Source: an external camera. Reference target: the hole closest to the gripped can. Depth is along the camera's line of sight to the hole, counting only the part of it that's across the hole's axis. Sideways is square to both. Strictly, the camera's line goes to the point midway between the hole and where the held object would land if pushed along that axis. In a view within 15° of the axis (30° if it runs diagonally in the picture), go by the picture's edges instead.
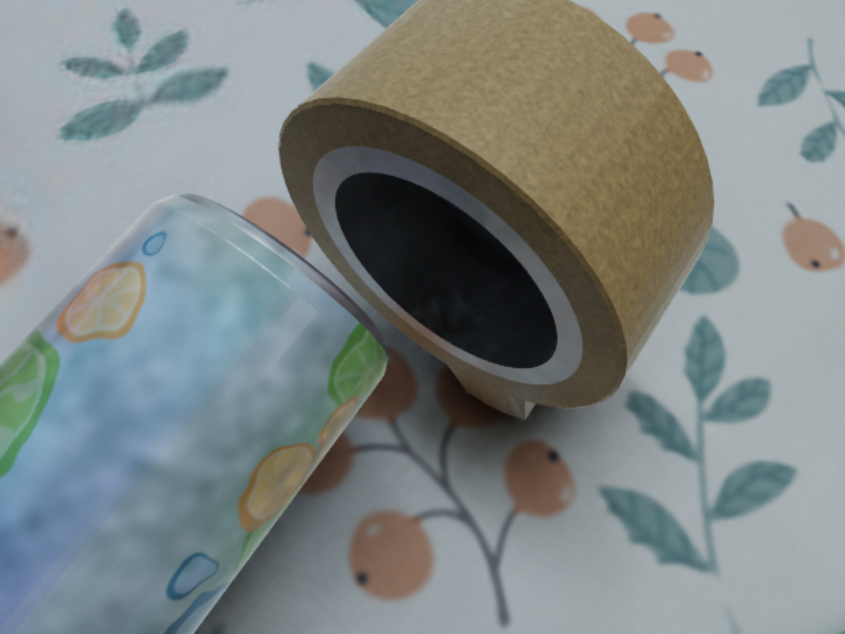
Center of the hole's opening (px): (442, 281)
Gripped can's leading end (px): (291, 275)
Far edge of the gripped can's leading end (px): (286, 292)
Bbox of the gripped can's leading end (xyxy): [184, 188, 391, 348]
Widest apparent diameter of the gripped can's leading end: 258 px
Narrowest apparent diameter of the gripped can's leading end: 40 px
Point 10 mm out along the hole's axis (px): (415, 314)
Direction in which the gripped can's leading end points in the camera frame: [0.54, -0.80, 0.28]
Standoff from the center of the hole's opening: 17.2 mm
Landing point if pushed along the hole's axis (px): (344, 221)
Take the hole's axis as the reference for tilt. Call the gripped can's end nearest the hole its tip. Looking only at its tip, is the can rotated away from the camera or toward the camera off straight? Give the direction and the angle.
Toward the camera, 8.0°
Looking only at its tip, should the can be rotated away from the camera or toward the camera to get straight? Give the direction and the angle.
Away from the camera, 8.0°
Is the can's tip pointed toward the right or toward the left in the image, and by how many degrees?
Toward the left, 3.6°
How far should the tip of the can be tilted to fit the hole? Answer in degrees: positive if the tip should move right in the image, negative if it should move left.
+3.6°
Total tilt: 8.7 degrees
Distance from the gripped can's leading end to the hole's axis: 26.5 mm
